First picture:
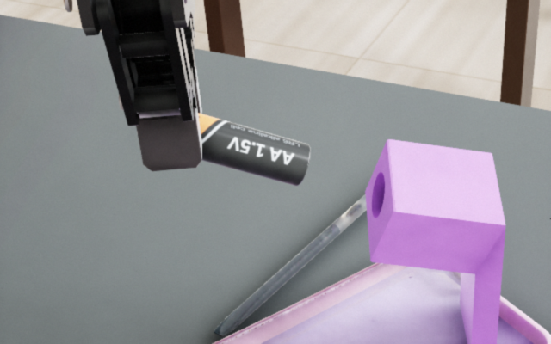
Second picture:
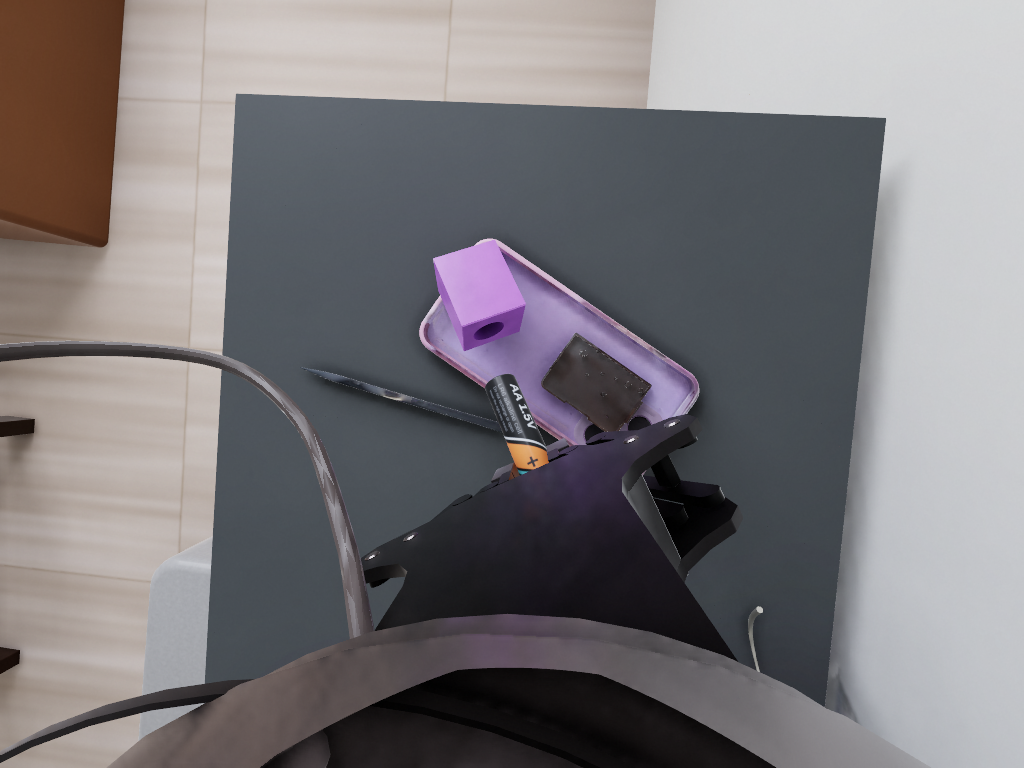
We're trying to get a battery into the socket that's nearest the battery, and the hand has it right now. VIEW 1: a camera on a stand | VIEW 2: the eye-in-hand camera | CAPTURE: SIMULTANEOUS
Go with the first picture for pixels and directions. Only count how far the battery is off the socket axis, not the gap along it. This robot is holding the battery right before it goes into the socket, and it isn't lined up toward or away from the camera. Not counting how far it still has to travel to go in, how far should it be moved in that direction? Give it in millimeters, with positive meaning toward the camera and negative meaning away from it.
+0.9 mm
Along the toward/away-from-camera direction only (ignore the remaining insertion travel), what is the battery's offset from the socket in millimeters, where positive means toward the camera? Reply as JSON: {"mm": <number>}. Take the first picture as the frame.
{"mm": -0.9}
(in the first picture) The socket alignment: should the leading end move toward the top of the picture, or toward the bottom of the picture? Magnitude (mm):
down, 6.5 mm
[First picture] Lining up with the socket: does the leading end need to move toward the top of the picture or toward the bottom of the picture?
down
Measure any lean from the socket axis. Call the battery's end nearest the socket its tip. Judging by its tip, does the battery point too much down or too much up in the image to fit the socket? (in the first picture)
down
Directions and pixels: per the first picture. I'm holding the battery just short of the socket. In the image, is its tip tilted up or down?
Down
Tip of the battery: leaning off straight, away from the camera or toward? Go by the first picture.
Away
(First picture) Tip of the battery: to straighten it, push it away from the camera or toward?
Toward
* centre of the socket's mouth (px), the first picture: (378, 195)
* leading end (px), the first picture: (303, 165)
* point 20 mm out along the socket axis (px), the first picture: (318, 187)
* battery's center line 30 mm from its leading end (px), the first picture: (215, 140)
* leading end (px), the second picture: (499, 381)
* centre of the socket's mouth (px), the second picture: (488, 331)
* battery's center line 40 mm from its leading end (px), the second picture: (535, 466)
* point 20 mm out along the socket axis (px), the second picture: (505, 369)
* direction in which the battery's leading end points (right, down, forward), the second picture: [-0.37, -0.83, 0.42]
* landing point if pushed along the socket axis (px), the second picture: (477, 331)
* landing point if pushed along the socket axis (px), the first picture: (379, 175)
